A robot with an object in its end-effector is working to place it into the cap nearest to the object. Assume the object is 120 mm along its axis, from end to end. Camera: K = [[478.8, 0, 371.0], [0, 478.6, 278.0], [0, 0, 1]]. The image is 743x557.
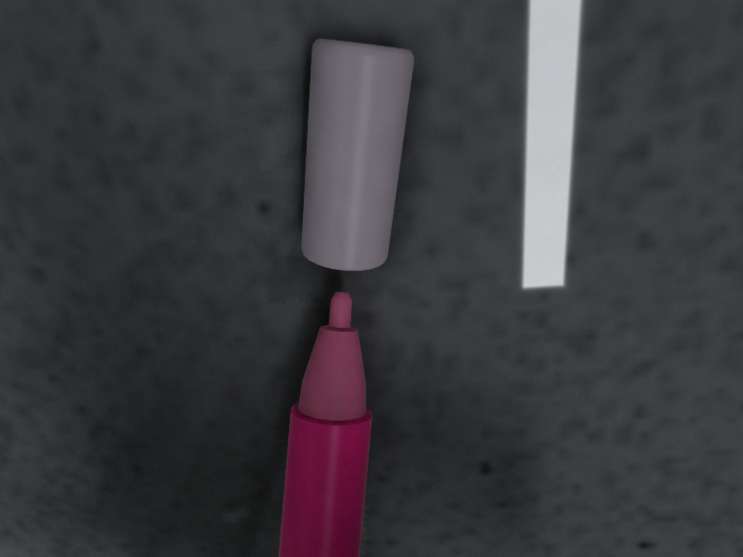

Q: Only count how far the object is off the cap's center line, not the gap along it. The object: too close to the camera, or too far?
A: Too close
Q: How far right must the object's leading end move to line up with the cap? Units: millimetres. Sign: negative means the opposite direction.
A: 0
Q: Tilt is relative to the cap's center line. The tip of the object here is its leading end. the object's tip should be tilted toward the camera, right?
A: yes
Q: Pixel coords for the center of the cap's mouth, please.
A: [344, 253]
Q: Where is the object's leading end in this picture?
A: [342, 292]
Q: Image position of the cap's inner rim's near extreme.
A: [343, 268]
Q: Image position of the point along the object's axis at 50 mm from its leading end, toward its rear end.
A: [320, 548]
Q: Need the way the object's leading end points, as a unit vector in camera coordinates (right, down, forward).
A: [0.09, -1.00, -0.03]
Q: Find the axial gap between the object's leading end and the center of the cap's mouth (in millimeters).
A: 7 mm
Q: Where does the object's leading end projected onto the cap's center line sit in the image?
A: [341, 287]
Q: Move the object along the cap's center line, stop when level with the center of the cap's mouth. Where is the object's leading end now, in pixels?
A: [345, 257]
